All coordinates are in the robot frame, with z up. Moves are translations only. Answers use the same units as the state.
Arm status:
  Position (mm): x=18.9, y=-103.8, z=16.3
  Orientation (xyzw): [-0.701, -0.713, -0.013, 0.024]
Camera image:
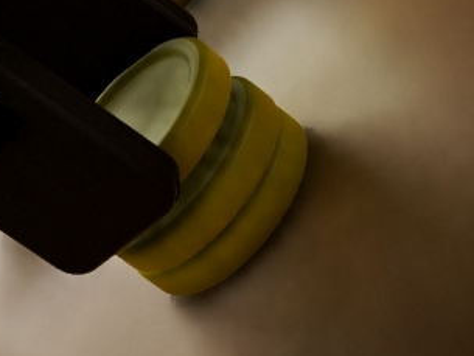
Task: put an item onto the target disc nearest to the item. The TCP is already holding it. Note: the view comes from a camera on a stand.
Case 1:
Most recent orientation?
[-0.701, -0.713, -0.013, 0.024]
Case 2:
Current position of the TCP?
x=18.9, y=-103.8, z=16.3
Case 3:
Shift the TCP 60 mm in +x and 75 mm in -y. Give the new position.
x=78.9, y=-178.8, z=16.3
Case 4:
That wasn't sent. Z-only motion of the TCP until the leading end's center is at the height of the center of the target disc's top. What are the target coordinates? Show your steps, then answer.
Now at x=18.9, y=-103.8, z=16.3
Move by x=0.0, y=0.0, z=-3.7
x: 18.9 + 0.0 = 18.9
y: -103.8 + 0.0 = -103.8
z: 16.3 - 3.7 = 12.6
So: x=18.9, y=-103.8, z=12.6
